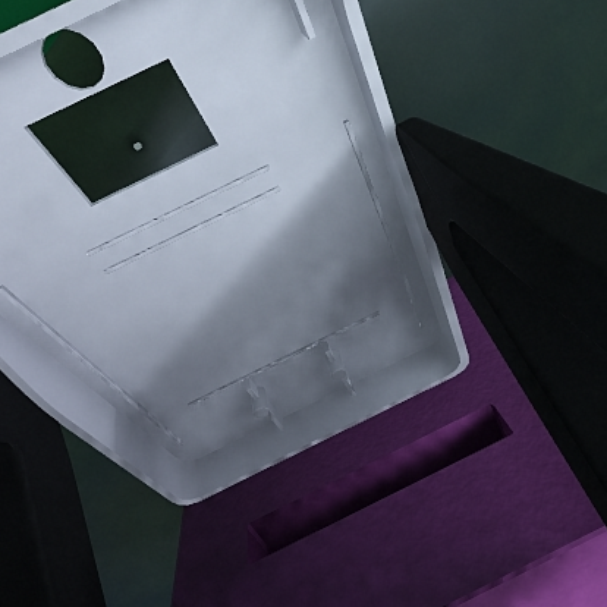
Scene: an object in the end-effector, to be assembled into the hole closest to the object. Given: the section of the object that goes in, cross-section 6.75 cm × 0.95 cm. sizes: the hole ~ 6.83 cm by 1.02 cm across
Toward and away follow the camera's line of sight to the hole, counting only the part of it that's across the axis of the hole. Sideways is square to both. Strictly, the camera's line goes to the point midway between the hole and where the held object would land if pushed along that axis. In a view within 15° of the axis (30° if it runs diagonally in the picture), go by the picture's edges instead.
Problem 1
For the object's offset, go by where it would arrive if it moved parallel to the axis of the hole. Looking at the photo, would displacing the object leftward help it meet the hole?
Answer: No
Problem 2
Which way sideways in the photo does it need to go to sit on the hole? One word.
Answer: right
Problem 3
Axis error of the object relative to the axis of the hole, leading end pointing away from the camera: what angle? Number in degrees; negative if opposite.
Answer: 13
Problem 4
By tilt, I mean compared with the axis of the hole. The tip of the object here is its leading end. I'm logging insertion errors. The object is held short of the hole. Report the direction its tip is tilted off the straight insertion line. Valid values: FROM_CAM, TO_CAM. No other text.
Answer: FROM_CAM
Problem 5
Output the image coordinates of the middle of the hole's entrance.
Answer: [375, 480]
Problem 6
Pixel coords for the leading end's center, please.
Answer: [322, 420]
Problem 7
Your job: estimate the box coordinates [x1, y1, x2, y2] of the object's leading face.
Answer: [185, 338, 469, 509]
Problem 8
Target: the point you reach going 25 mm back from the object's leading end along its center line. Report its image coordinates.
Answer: [274, 354]
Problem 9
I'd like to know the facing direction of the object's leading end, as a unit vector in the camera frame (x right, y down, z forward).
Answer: [0.35, 0.73, 0.59]
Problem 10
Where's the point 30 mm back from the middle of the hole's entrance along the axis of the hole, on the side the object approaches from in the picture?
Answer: [324, 394]
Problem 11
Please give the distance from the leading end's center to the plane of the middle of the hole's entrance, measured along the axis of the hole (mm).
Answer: 24.6
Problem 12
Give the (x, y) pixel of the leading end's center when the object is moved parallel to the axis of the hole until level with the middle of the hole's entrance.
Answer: [364, 489]
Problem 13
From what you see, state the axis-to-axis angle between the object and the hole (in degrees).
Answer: 13
